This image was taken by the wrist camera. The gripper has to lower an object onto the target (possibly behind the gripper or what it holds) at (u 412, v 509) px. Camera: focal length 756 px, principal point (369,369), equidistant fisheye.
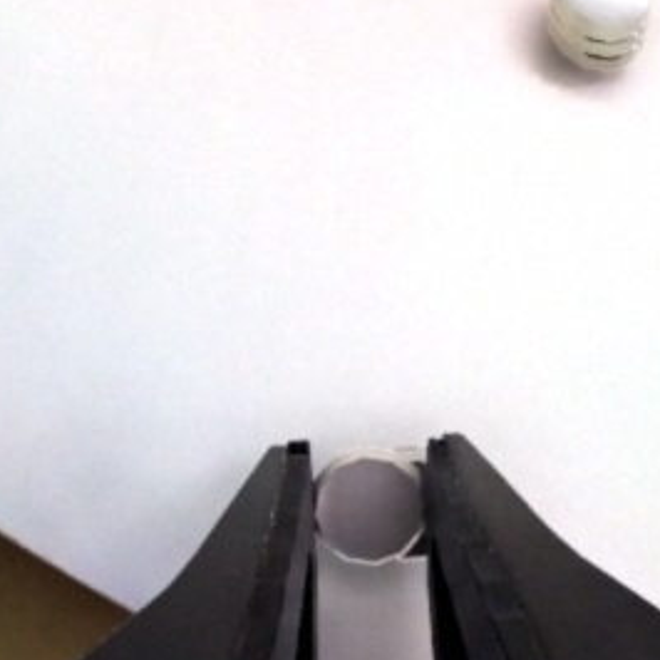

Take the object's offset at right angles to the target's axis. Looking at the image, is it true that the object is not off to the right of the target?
Yes
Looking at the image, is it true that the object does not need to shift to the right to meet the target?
No
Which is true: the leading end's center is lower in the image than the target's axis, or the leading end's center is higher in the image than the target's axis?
higher
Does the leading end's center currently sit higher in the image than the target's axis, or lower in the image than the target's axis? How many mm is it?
higher, 1.7 mm
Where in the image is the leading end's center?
(368,502)
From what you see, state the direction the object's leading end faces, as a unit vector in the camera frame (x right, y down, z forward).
[-0.02, -0.07, 1.00]
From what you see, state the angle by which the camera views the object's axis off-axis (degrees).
14 degrees
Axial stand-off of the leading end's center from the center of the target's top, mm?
Can't tell exactly when looking along the axis: probably 0 to 9 mm. A side view would settle it.
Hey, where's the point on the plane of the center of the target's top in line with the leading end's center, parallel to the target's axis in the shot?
(368,498)
